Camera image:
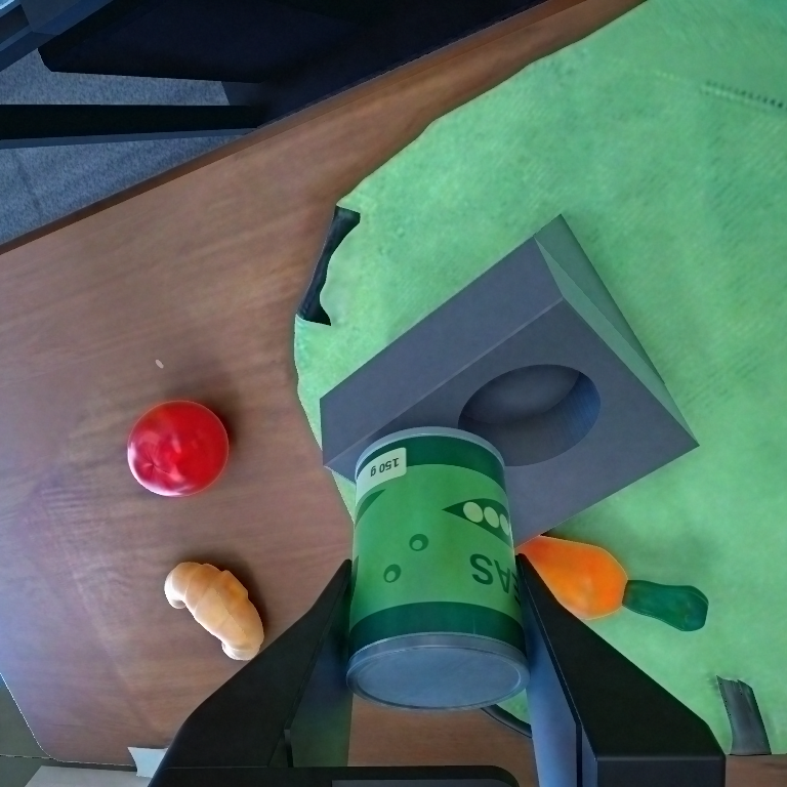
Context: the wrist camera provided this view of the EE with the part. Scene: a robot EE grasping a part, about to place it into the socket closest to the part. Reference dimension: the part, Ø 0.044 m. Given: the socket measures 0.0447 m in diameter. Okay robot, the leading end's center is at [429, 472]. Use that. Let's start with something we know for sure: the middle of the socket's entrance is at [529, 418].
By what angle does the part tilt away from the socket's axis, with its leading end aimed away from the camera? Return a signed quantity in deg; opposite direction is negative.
-3
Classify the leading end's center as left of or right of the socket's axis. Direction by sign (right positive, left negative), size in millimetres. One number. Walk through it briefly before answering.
Leading end at [429, 472], socket at [529, 418]
Gap along the axis ≈ 14.1 mm
Pushed straight in, it lands at [422, 437]
Its miss has a component of 107.2 px left
Scale that way ≈ 3.24 px/mm
Offset = 107.2 / 3.24 = 33.1 mm
Final answer: -33.1
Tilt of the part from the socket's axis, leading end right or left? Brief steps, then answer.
Leading end at [429, 472]
50 mm back along its center line: [436, 637]
If it were straight, that would be at [460, 628]
The difference has a component of 27.2 px left
At about 4.03 px/mm, that's 27.2 / 4.03 = 6.7 mm
Its back end leans asin(6.7 / 50) = 8° that way, so its leading end points right
Final answer: right
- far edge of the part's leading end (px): [445, 510]
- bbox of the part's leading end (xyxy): [355, 425, 504, 511]
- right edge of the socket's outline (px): [600, 399]
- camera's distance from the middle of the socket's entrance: 22.2 cm
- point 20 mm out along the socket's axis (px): [546, 468]
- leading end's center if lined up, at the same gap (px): [541, 452]
